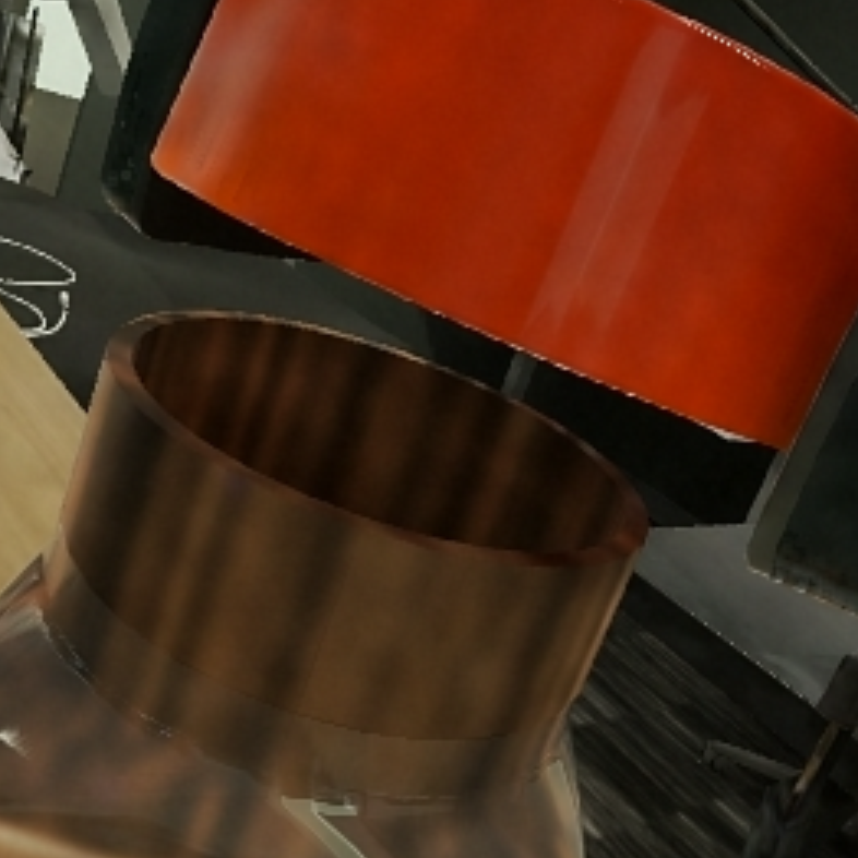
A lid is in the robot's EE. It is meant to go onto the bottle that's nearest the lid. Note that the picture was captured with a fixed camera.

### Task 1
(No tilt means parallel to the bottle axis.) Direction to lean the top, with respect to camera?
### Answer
Toward the camera.
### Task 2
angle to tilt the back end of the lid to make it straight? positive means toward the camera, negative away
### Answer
+7°
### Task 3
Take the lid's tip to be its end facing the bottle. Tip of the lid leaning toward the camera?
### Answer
Yes
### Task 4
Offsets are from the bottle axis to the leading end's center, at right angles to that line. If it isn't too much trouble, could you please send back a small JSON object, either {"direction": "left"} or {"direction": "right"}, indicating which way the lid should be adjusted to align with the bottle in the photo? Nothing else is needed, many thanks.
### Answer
{"direction": "left"}
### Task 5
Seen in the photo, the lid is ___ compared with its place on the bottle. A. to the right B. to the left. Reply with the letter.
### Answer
A
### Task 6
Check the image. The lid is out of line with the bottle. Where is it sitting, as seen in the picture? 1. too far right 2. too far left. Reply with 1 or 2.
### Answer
1
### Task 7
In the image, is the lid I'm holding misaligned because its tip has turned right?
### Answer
No
